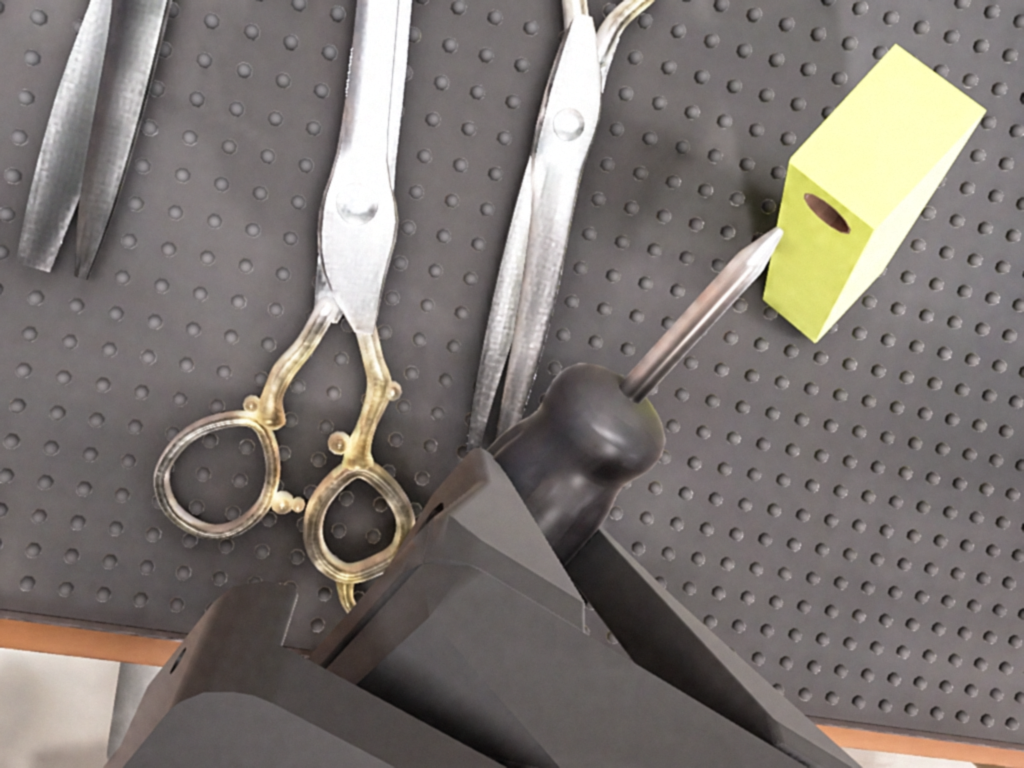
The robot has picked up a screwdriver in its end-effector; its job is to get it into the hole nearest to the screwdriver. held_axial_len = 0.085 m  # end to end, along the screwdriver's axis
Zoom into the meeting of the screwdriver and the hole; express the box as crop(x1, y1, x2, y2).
crop(650, 150, 890, 390)
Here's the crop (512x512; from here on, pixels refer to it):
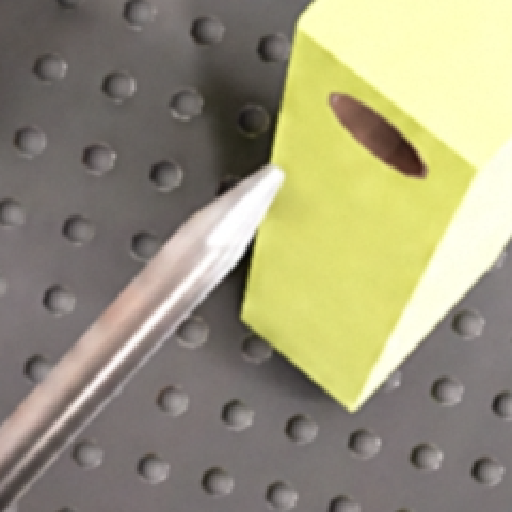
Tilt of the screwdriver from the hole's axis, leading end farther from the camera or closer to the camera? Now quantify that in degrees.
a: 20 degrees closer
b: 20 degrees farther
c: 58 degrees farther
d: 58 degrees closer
a
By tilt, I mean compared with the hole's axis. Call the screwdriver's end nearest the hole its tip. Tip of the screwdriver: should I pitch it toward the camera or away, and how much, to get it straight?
Away, 20°
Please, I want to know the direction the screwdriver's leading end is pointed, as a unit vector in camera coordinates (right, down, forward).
[0.60, -0.70, -0.38]
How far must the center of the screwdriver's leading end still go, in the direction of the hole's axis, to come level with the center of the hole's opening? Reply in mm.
5.4 mm
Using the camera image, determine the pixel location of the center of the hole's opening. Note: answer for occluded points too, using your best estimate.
(377, 135)
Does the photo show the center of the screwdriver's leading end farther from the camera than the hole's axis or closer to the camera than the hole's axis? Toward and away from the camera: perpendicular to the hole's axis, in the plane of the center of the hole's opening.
farther
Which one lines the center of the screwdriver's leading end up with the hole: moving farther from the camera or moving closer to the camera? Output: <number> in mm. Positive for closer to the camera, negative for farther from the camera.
3.6
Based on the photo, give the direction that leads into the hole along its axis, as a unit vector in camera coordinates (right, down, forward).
[0.68, -0.74, -0.04]
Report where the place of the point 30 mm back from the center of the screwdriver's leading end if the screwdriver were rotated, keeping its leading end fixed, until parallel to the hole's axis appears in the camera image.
(3, 466)
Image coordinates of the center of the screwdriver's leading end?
(279, 167)
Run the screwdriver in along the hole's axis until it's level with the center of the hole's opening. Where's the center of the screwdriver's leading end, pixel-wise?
(329, 113)
